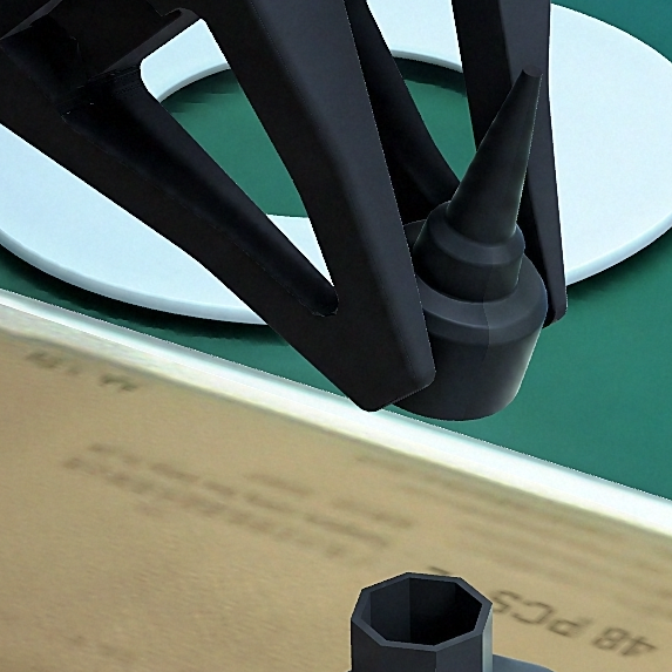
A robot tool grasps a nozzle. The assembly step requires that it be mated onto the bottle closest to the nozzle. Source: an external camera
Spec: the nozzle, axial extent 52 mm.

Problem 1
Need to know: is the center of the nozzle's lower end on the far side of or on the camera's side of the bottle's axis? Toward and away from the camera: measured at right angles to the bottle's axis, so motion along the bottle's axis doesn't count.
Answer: far side

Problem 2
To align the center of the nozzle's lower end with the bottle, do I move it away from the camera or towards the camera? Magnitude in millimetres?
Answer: 8.2 mm towards

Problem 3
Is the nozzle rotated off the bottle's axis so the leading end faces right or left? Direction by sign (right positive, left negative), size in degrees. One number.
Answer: -15

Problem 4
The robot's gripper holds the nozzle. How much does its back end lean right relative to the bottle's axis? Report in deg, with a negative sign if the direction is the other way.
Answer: 15

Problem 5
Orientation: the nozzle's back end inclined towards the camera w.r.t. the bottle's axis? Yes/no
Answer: yes

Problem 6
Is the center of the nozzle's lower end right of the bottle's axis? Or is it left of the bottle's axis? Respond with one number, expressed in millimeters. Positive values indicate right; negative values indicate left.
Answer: 1.7

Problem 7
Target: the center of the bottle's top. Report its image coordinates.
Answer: (421, 611)

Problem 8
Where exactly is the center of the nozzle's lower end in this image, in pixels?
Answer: (431, 359)

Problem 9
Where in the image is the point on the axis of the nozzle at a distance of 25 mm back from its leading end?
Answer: (478, 226)

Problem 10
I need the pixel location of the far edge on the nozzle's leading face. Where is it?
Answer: (435, 302)

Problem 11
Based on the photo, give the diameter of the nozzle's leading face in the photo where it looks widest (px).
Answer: 183

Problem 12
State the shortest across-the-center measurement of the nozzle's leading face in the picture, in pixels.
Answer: 114

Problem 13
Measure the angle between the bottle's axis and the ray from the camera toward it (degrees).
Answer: 56

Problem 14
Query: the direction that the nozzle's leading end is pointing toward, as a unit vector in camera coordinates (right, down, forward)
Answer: [-0.23, 0.73, 0.65]

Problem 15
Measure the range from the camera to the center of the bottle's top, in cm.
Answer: 49.9 cm

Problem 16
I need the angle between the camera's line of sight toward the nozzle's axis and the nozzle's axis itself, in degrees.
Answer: 51

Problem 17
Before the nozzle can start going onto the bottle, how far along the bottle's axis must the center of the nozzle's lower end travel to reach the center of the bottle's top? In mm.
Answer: 37.5 mm

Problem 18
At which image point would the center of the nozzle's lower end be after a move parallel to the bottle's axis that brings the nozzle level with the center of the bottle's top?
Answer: (433, 579)
